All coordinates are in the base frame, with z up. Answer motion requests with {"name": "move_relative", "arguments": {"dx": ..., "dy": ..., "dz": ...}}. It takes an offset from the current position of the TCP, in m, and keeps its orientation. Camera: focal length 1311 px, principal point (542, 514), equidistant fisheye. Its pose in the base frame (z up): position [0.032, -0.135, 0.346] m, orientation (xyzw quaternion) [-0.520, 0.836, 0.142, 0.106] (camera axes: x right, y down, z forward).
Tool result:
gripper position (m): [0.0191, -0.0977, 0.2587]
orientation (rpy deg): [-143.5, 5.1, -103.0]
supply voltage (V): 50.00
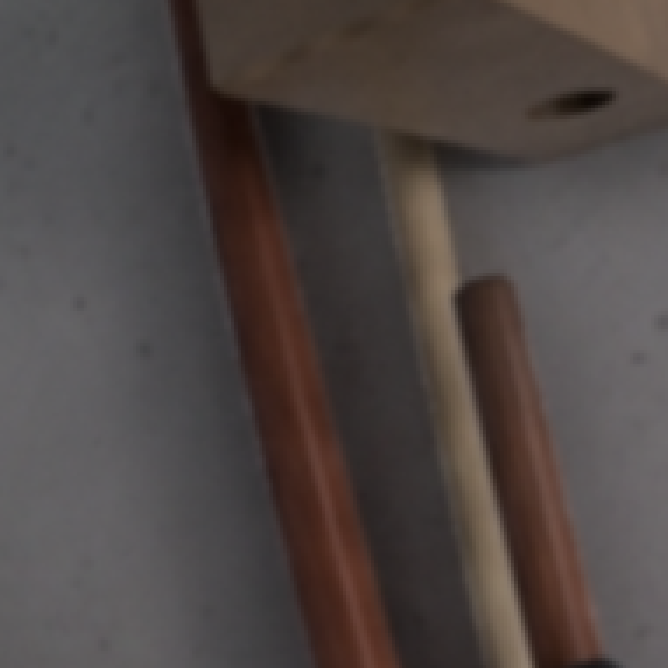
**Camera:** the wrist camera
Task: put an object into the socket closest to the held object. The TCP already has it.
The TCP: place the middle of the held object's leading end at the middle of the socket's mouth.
{"name": "move_relative", "arguments": {"dx": 0.0103, "dy": -0.0102, "dz": -0.0079}}
